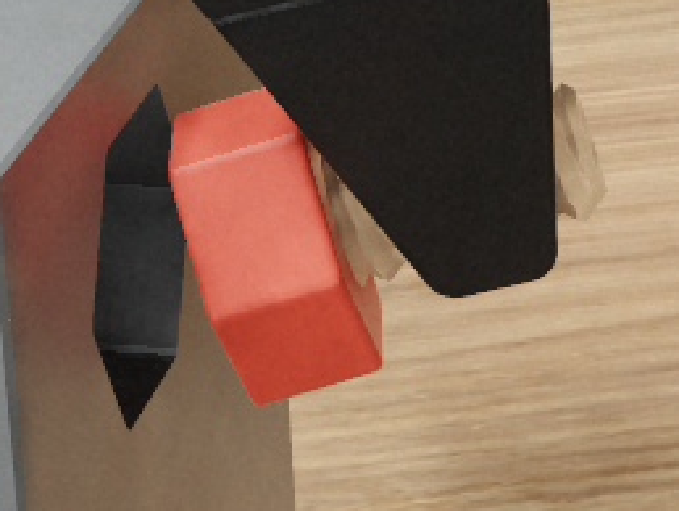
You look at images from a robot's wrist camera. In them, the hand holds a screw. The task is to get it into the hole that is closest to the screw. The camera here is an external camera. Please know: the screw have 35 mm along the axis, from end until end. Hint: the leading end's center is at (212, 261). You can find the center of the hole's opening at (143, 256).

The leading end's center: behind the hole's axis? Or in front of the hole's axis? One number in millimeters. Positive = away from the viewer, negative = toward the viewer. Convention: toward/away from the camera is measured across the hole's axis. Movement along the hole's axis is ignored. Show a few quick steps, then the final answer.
Leading end at (212, 261), hole at (143, 256)
Gap along the axis ≈ 6.4 mm
Pushed straight in, it lands at (143, 257)
Its miss has a component of 0.2 px away from the viewer
Scale that way ≈ 3.18 px/mm
Offset = 0.2 / 3.18 = 0.1 mm
=> +0.1
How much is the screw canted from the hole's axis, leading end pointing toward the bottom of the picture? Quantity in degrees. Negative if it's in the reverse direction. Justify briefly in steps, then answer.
Leading end at (212, 261)
30 mm back along its center line: (535, 162)
If it were straight, that would be at (544, 280)
The difference has a component of 117.6 px toward the top of the picture
At about 11.46 px/mm, that's 117.6 / 11.46 = 10.3 mm
Its rear end leans asin(10.3 / 30) = 20° that way, so its leading end points toward the bottom of the picture
=> +20
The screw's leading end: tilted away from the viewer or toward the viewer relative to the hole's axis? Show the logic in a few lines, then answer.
If it were straight, the screw would be seen about 75° from end-on
It's seen about 81° from end-on
Its rear end leans 81 - 75 = 6° away from the viewer, so its leading end points toward the viewer
=> Toward
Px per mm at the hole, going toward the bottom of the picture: 11.2
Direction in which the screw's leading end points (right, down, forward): [-0.95, 0.30, 0.11]
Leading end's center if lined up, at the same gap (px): (212, 260)
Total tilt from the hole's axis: 21 degrees
